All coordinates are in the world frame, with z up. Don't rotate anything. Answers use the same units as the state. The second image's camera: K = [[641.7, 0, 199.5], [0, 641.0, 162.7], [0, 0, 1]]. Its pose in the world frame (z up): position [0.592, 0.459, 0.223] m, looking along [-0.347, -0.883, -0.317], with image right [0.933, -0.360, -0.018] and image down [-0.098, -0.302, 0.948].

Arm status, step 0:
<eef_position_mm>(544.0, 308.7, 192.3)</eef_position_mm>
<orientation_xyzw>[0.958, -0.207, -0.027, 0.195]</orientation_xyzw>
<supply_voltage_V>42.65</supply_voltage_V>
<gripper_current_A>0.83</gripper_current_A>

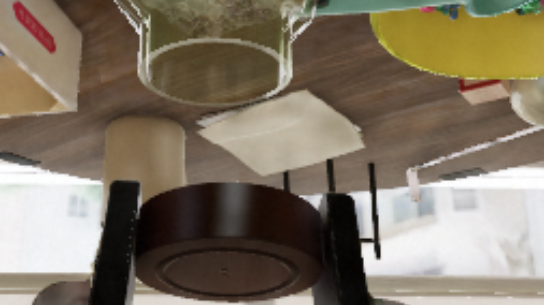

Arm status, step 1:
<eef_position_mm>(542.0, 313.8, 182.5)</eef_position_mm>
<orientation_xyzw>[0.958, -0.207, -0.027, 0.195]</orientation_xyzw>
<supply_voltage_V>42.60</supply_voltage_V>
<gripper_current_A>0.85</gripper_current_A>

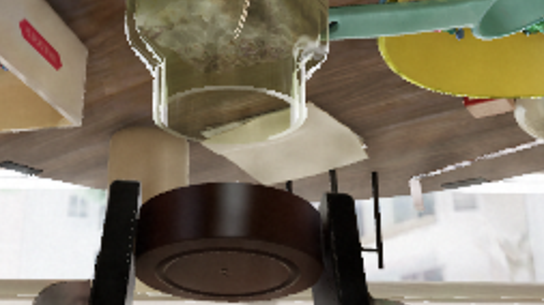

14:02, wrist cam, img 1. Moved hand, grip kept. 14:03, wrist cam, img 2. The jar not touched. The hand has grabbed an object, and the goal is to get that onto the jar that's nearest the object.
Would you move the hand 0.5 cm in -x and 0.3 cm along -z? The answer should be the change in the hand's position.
(-5.0, 0.0, -3.0)
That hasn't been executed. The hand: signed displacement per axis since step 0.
(-2.0, 5.1, -9.8)
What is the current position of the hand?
(542.0, 313.8, 182.5)
